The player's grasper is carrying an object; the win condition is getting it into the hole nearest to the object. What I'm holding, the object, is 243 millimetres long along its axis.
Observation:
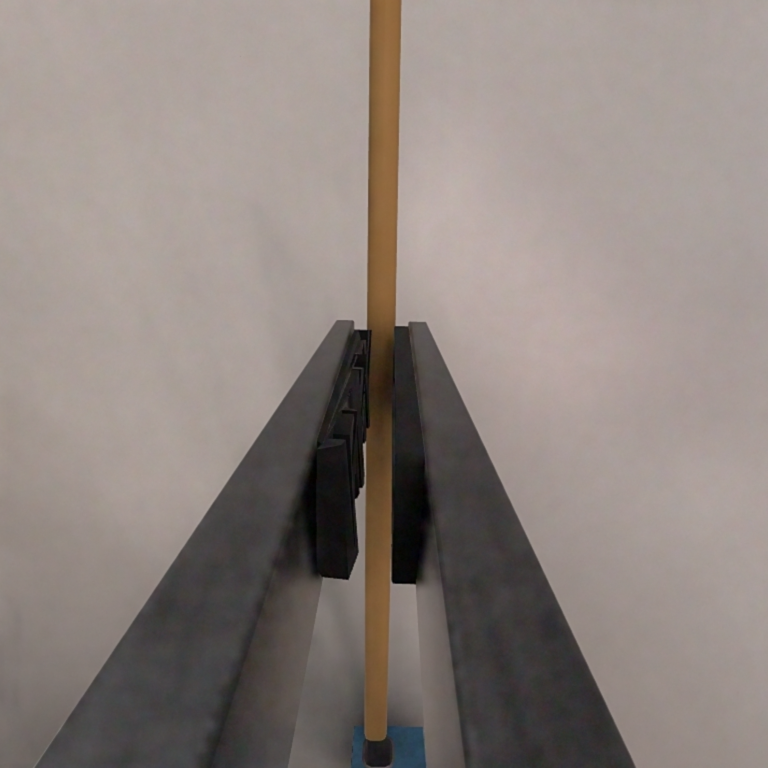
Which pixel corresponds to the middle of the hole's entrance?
[378, 751]

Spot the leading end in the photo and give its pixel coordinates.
[375, 730]

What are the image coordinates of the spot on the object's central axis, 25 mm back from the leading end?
[376, 672]

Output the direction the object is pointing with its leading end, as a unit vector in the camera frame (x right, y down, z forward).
[-0.02, 0.96, 0.29]

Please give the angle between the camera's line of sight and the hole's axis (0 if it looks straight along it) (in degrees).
38.6°

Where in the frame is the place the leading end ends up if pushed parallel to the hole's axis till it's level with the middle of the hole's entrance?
[375, 750]

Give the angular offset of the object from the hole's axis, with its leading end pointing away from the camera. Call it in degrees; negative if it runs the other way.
+9.1

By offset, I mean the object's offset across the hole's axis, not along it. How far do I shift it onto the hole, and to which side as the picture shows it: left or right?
1.0 mm to the right

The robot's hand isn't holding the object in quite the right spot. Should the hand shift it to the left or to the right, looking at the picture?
It should shift it to the right.

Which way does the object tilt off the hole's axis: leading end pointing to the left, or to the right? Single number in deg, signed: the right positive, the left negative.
-0.3
